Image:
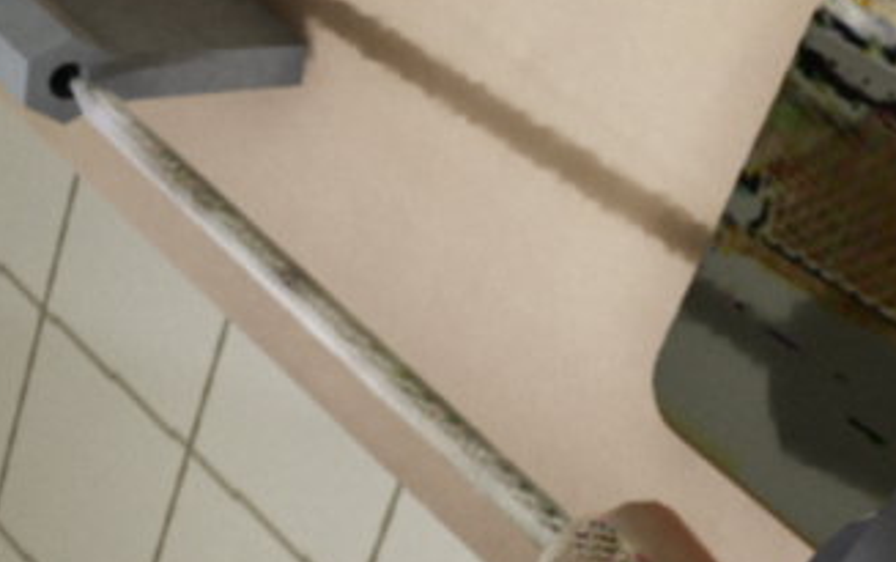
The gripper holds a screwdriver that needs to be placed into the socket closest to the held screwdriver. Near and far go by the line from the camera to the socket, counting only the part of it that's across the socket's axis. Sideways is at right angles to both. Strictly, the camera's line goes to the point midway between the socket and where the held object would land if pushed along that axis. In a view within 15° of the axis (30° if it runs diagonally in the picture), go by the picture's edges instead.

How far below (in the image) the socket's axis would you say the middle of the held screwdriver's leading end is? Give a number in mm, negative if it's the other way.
-0.5
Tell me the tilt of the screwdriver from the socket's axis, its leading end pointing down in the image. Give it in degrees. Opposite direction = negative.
0.2
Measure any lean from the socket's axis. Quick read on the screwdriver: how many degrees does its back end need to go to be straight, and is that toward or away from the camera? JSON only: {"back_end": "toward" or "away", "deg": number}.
{"back_end": "away", "deg": 6.3}
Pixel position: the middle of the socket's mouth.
(68, 81)
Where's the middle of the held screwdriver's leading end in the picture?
(76, 83)
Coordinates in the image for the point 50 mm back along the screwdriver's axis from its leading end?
(242, 238)
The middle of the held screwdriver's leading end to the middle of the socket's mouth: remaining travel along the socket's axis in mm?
1.7 mm
